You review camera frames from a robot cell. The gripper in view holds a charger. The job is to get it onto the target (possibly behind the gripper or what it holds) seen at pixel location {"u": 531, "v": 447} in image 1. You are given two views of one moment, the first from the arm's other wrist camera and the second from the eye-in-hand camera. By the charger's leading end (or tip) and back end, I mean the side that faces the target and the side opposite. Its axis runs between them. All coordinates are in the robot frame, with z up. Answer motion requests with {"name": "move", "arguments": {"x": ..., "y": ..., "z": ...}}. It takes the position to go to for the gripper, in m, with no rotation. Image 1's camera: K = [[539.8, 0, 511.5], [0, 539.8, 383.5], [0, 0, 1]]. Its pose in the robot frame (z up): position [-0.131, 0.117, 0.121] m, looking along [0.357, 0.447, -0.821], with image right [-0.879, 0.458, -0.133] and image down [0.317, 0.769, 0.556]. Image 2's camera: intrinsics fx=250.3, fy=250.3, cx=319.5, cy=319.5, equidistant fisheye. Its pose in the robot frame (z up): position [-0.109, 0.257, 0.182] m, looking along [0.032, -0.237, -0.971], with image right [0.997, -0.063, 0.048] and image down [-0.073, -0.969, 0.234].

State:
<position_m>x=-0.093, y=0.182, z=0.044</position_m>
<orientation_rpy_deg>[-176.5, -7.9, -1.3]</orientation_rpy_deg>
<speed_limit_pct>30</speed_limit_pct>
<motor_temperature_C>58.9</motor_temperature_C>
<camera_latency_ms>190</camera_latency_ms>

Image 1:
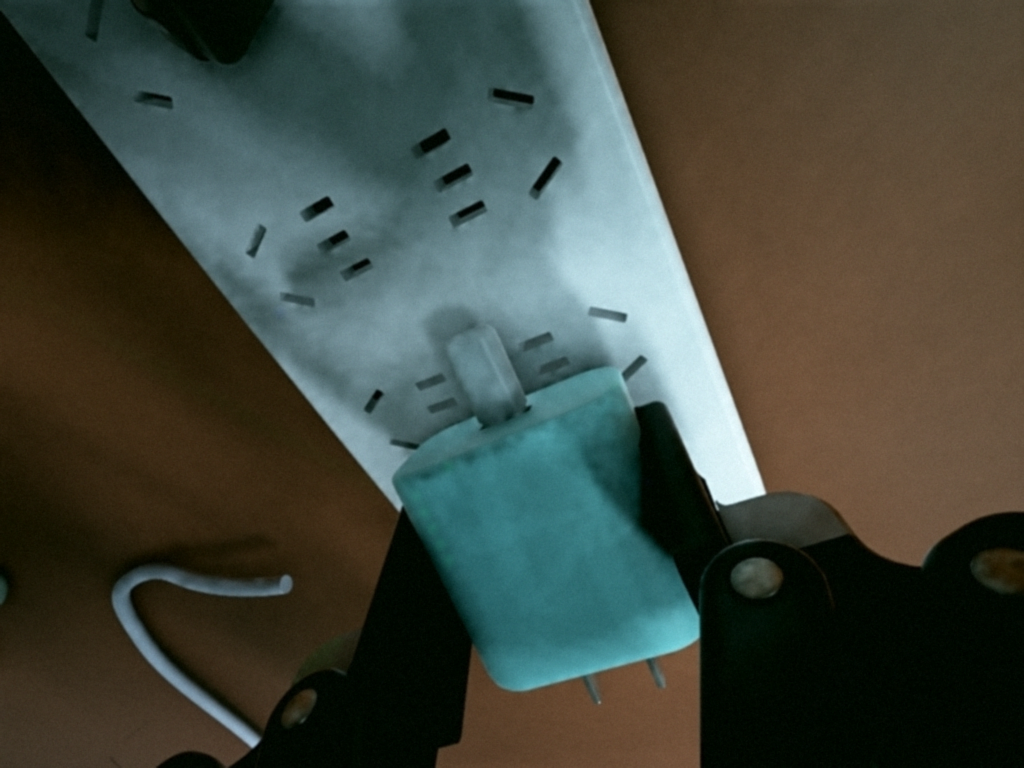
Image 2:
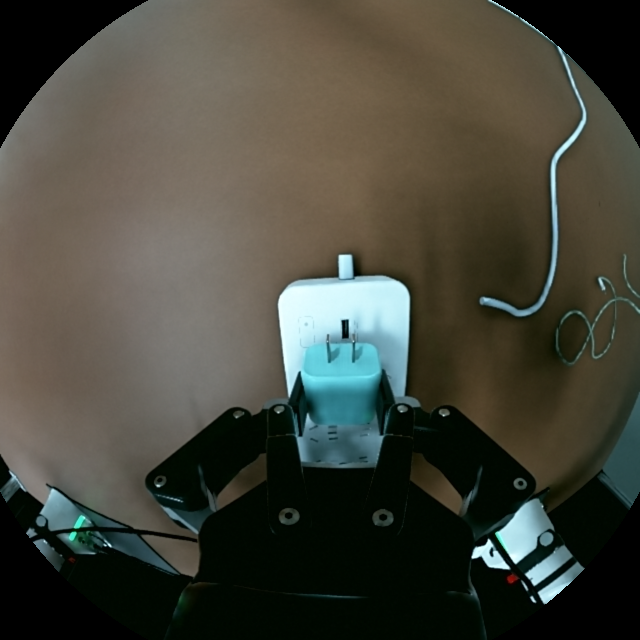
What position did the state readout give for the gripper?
x=-0.093, y=0.182, z=0.044
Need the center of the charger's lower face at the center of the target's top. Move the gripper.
{"name": "move", "arguments": {"x": -0.087, "y": 0.178, "z": 0.032}}
